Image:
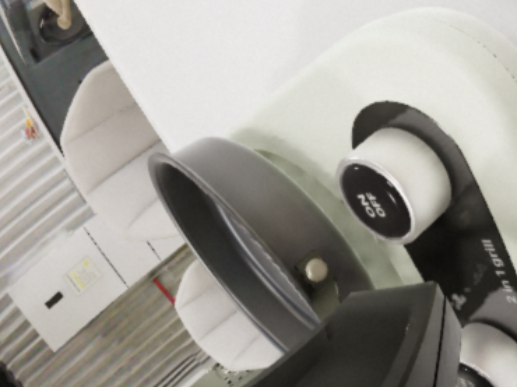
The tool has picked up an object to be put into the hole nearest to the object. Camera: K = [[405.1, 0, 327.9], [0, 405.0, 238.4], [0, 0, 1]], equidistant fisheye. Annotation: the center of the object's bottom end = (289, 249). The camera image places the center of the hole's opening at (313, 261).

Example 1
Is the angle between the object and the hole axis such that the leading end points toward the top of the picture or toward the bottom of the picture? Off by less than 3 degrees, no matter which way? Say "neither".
neither
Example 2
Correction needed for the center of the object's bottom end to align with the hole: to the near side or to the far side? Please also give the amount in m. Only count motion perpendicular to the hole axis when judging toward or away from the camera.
Can't tell exactly from this view: somewhere between 0.0180 m to the far side and 0.0290 m to the far side. I'd look again from closer, or from another side.
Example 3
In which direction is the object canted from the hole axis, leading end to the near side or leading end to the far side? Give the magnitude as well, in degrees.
Near side, 1 degree
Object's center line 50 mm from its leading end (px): (218, 310)
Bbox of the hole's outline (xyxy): [231, 149, 417, 354]
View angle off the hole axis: 70 degrees
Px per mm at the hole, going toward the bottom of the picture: 1.7
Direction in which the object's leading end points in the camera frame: [0.69, -0.61, 0.38]
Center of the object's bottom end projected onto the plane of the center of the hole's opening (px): (308, 233)
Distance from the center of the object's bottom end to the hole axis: 0.0276 m
